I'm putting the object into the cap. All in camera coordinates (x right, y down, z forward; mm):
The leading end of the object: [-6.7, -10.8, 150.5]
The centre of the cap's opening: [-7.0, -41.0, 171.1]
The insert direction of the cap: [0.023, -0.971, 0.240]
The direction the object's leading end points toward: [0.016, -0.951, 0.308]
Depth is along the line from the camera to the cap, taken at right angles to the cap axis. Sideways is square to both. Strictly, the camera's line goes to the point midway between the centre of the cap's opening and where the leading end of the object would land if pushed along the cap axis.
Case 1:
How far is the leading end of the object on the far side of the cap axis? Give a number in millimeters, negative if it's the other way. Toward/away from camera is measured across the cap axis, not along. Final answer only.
-12.8

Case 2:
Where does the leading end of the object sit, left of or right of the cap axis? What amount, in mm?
0.3 mm right

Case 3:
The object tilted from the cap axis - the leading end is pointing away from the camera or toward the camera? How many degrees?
4° away
